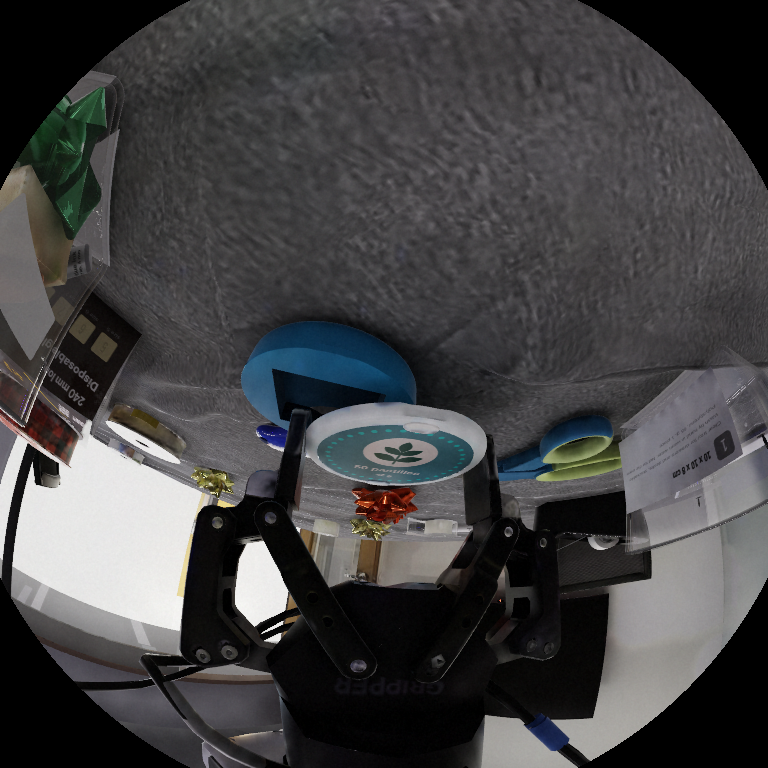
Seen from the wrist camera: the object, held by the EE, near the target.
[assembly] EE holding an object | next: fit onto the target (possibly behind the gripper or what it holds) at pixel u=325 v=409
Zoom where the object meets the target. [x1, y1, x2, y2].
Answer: [210, 130, 670, 590]
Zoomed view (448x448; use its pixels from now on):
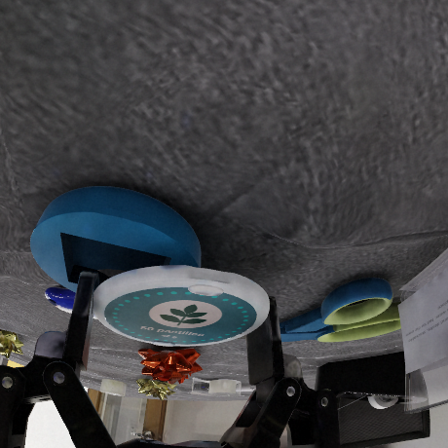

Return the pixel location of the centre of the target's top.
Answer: (112, 271)

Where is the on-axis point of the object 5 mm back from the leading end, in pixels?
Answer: (180, 321)

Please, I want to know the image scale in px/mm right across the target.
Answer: 2.2

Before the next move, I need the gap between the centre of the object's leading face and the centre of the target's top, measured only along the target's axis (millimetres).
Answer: 10.8 mm

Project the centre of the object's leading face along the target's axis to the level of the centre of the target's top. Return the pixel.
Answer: (182, 290)

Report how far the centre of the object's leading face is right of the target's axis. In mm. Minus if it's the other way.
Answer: 33.0

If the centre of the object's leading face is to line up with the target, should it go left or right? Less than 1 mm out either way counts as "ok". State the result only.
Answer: Left

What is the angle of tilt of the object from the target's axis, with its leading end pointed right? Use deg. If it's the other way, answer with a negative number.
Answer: -4

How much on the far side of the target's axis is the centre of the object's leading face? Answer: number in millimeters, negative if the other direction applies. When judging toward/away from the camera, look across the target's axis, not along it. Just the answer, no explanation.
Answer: 5.3

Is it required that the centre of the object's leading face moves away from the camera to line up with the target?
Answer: No

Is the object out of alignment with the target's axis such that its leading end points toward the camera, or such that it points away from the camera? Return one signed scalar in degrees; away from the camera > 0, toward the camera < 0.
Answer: 1
